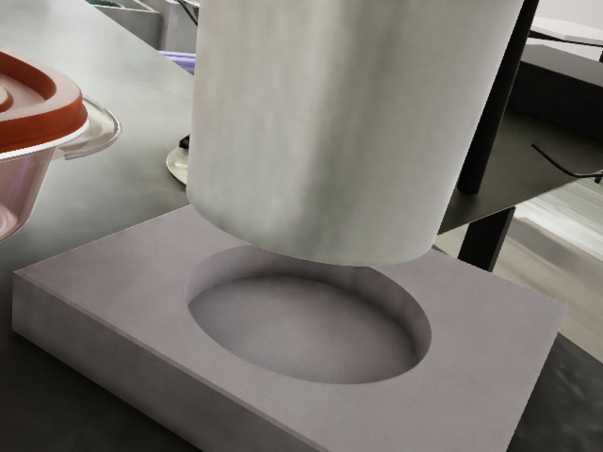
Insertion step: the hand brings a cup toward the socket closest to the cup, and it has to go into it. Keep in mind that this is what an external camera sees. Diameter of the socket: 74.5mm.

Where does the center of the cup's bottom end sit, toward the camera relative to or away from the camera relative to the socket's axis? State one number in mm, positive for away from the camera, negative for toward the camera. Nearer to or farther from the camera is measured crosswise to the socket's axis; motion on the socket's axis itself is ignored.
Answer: -7
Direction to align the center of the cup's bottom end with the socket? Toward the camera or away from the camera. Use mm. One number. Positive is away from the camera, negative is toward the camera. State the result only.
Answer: 7
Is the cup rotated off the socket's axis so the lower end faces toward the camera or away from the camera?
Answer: Toward
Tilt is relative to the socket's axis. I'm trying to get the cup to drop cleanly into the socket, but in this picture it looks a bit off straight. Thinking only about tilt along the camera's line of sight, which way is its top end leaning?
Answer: Away from the camera
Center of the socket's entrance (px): [309, 302]
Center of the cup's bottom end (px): [310, 213]
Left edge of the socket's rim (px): [189, 274]
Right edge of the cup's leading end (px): [431, 240]
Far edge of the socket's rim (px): [320, 249]
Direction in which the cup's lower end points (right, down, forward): [-0.20, 0.92, 0.35]
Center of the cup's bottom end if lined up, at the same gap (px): [332, 208]
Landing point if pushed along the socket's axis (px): [288, 310]
